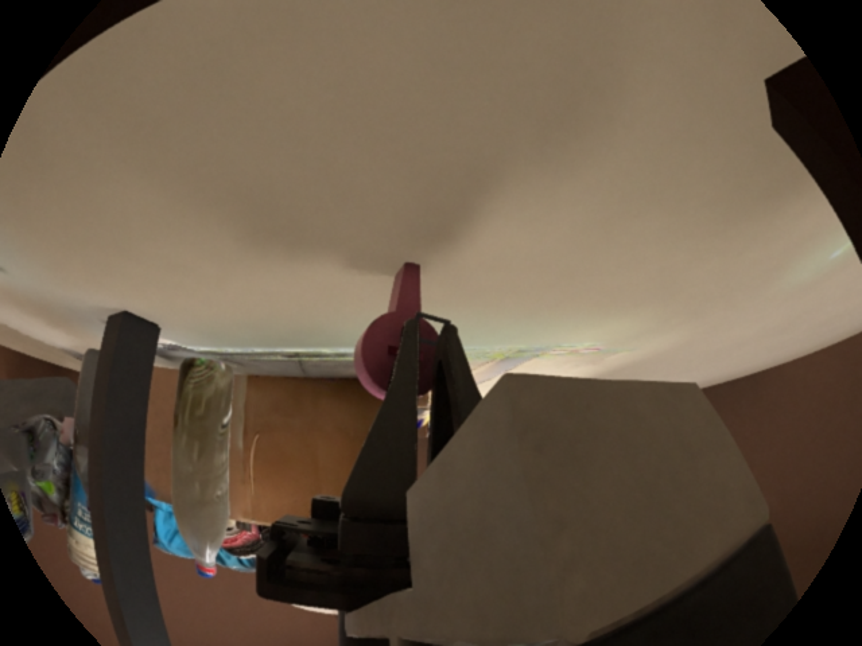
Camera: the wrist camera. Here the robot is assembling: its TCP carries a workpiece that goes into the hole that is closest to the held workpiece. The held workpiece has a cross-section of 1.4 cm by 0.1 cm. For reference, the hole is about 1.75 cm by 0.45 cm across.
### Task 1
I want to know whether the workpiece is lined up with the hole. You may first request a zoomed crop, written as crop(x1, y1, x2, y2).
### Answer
crop(350, 260, 490, 400)
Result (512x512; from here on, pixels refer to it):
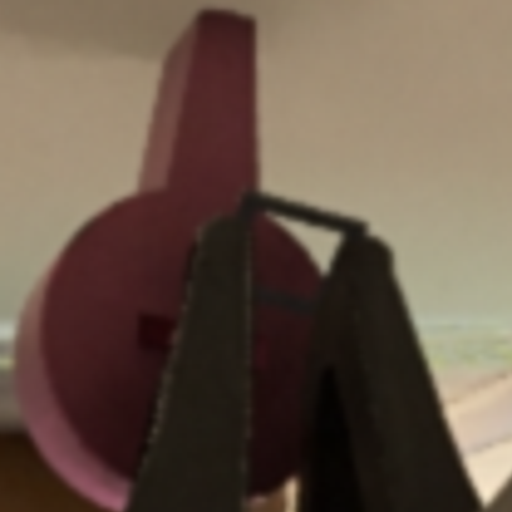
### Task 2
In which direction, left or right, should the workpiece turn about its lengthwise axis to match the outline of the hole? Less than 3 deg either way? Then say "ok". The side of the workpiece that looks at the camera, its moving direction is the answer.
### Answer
right
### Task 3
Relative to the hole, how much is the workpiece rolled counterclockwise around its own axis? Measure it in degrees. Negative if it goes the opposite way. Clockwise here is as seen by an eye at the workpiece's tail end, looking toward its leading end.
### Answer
-12
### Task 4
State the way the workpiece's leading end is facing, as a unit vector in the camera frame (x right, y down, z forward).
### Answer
[-0.23, 0.57, 0.79]
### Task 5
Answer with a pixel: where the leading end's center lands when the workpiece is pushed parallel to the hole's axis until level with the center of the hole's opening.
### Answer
[233, 324]
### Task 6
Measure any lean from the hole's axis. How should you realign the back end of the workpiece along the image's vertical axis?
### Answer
Tilt it down
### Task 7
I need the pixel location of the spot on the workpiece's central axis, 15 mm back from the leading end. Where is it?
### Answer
[297, 229]
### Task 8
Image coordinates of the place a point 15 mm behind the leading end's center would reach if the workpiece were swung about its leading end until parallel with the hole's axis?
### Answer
[325, 264]
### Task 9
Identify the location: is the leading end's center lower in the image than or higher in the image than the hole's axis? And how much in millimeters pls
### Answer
higher, 3 mm
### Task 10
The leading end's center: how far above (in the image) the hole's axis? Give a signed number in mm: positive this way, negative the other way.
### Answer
3
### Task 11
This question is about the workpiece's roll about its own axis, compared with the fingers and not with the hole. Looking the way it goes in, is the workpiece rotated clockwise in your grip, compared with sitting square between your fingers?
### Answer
Yes
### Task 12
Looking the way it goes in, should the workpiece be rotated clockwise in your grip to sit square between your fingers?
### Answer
No
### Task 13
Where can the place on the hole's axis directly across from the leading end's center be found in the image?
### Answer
[237, 319]
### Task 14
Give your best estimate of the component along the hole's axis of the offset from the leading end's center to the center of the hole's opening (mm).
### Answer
11 mm
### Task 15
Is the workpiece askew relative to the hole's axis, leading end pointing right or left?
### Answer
right
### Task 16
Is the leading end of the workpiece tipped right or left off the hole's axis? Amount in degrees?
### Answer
right, 11 deg
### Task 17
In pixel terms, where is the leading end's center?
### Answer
[268, 301]
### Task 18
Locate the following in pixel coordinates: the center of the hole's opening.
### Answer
[203, 341]
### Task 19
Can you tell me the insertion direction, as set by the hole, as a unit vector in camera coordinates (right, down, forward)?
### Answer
[-0.43, 0.32, 0.84]
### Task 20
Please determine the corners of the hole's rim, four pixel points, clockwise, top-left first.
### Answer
[139, 312], [267, 336], [265, 369], [136, 346]
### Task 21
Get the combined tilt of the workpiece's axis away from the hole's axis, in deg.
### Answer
19 deg
